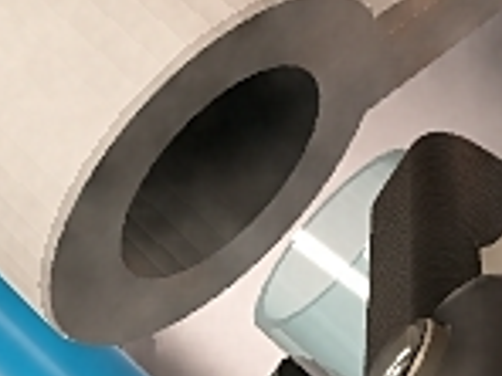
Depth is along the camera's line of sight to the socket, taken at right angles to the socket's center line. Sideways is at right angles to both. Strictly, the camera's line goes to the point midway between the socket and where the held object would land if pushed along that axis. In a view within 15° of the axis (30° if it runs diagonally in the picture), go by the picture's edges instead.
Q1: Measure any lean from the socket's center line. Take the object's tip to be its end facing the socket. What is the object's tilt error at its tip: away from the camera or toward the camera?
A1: The tip is off by 6° toward the camera.
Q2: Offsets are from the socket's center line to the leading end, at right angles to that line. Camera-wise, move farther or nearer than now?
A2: Nearer
